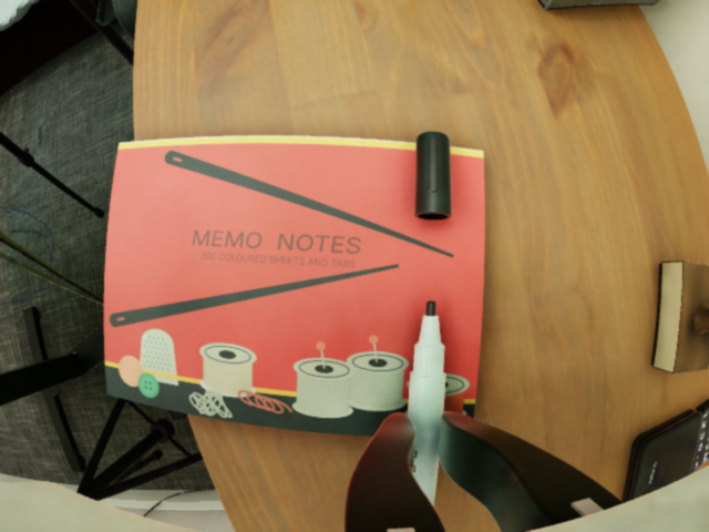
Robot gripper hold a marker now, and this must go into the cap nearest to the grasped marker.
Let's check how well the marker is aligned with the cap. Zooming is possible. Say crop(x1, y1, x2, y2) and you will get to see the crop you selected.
crop(320, 150, 560, 390)
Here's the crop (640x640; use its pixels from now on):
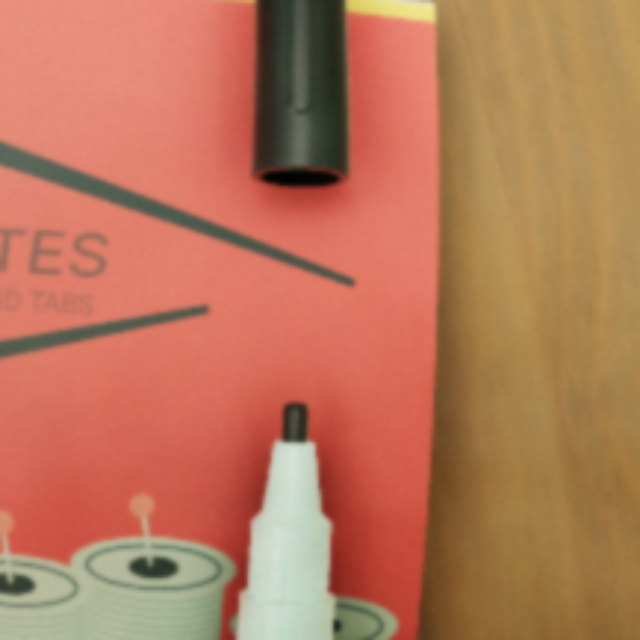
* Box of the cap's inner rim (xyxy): [259, 168, 340, 186]

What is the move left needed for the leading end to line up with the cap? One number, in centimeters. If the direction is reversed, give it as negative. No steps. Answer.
+0.04

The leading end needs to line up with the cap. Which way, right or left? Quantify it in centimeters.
Left, 0.04 cm
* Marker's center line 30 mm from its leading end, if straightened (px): [283, 599]

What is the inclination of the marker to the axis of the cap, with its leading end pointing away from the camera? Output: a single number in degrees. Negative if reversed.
0
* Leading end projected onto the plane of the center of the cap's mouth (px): [303, 181]
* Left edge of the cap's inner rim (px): [259, 177]
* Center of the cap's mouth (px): [300, 178]
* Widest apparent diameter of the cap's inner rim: 81 px
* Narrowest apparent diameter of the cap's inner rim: 18 px
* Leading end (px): [295, 402]
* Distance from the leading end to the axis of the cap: 0.23 cm
